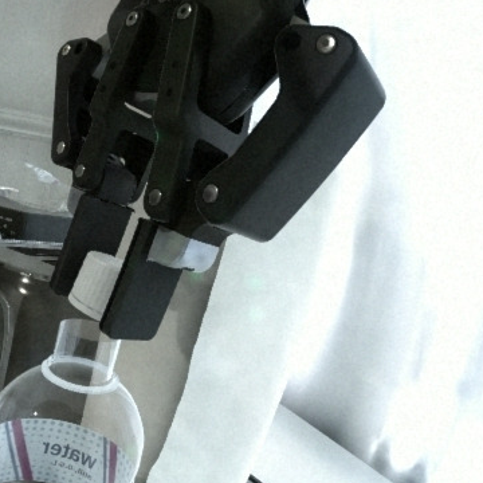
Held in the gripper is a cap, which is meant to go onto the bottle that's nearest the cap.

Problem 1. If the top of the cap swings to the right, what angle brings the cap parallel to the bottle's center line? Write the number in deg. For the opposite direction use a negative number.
-11

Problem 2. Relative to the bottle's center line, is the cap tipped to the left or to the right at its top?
Right

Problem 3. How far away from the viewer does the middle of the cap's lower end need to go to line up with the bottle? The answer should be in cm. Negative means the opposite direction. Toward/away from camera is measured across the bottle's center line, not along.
-0.45

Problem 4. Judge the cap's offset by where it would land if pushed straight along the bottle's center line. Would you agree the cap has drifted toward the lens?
No
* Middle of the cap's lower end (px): (103, 311)
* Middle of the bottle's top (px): (91, 329)
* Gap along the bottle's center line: 0.60 cm
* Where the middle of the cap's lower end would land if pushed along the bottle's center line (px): (100, 327)
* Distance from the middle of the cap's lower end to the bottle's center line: 0.54 cm
